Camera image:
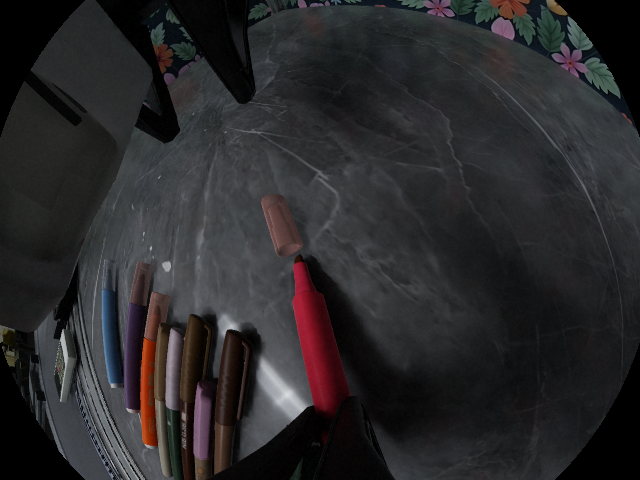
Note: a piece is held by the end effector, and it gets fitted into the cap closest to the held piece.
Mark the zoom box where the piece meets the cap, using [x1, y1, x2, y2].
[240, 200, 340, 300]
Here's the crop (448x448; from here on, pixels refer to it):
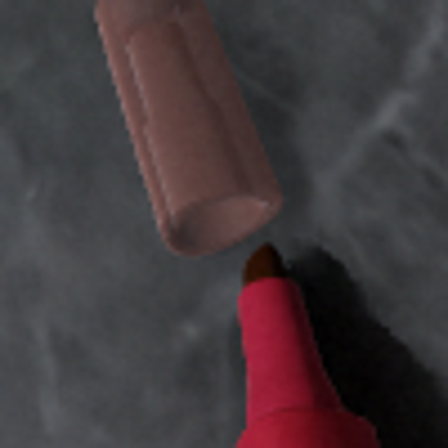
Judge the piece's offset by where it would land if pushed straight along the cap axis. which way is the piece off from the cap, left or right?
right
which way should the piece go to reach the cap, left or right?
left
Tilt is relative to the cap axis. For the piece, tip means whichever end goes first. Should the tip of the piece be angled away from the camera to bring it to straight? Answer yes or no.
no
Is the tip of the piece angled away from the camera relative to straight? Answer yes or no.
yes
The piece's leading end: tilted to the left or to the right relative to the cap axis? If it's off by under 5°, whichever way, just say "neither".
Right
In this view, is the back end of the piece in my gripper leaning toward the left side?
Yes
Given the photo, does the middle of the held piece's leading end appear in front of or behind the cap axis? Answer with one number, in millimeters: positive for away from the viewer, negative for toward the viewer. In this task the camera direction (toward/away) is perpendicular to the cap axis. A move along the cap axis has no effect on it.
0.8
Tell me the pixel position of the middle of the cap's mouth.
(220, 223)
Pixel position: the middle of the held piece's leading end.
(261, 245)
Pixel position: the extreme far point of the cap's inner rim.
(227, 240)
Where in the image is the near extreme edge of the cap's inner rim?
(212, 205)
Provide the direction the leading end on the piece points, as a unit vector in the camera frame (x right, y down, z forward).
[-0.22, -0.74, 0.64]
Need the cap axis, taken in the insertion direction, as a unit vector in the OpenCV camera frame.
[-0.36, -0.83, 0.42]
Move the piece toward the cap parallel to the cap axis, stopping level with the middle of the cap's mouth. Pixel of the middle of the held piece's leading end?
(250, 215)
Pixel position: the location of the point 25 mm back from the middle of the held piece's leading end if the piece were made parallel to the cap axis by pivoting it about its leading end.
(336, 436)
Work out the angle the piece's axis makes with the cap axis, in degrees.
16°
